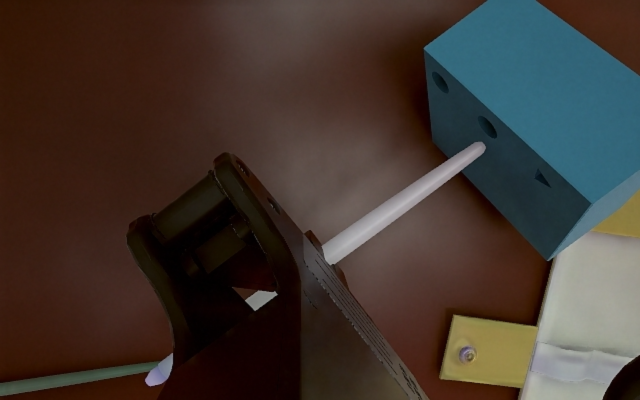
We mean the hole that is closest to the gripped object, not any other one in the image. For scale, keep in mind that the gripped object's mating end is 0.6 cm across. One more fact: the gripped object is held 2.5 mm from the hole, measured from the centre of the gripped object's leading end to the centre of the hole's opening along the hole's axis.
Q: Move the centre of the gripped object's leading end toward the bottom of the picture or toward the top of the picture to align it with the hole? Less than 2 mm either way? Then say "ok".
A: Up

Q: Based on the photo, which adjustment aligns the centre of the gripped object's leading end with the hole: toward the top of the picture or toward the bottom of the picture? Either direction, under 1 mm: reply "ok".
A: Up

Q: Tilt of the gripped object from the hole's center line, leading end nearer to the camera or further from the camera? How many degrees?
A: Nearer, 6°

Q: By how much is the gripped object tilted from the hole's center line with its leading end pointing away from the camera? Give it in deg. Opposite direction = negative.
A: -6

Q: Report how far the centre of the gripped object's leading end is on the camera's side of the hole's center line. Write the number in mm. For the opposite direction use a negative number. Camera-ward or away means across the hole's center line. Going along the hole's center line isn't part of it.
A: -6

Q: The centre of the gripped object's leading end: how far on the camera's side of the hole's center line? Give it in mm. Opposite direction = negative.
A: -6

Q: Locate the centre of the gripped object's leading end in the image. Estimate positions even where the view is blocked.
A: (483, 144)

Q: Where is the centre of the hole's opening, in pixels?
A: (487, 127)

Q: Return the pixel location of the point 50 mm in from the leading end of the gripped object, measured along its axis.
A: (359, 232)

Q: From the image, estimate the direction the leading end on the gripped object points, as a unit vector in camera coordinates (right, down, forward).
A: [0.80, -0.59, -0.11]

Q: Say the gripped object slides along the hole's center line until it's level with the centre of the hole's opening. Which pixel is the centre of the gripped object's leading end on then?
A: (489, 140)
